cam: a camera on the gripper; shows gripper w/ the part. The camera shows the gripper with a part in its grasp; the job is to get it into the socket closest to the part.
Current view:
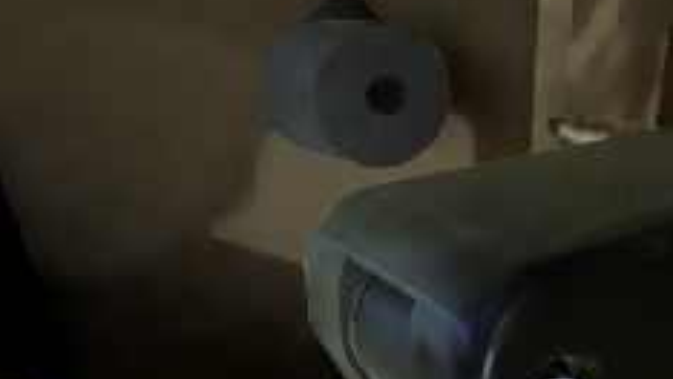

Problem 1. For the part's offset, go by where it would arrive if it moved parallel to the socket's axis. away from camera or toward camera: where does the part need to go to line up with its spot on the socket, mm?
away from camera, 5.7 mm
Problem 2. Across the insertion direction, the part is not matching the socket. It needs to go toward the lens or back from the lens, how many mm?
Back from the lens, 5.7 mm.
